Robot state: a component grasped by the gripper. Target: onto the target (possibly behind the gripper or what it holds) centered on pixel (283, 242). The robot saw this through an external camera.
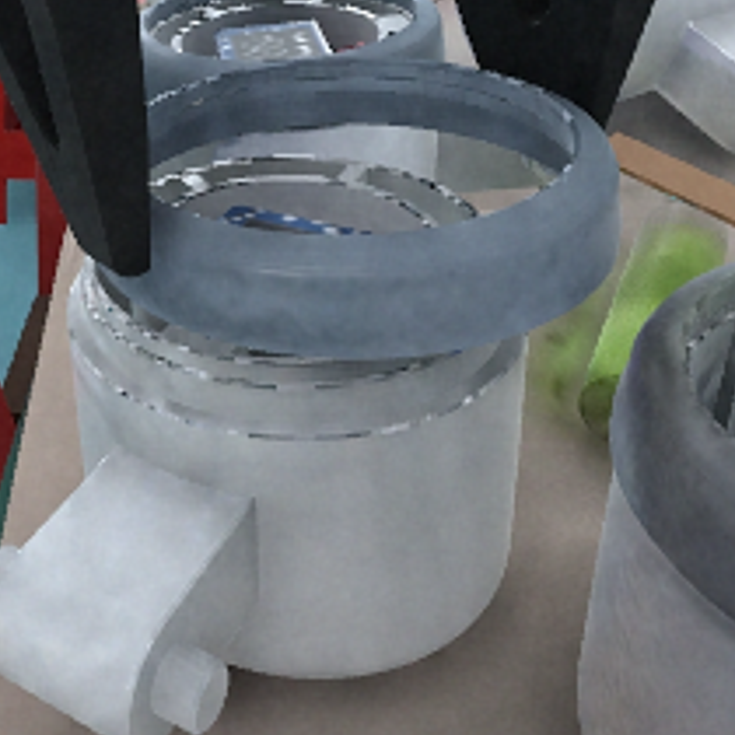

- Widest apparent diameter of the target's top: 422 px
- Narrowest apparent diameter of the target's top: 209 px
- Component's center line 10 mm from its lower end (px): (335, 143)
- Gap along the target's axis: 5.3 mm
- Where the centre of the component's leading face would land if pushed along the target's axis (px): (335, 254)
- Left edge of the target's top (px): (84, 239)
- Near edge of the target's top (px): (278, 364)
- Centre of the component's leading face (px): (336, 217)
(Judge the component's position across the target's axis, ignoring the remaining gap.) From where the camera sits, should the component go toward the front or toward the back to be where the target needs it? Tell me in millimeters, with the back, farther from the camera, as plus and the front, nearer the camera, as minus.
+3.0 mm
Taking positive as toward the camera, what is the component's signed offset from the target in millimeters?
+3.0 mm
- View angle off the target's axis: 59 degrees
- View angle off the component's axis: 62 degrees
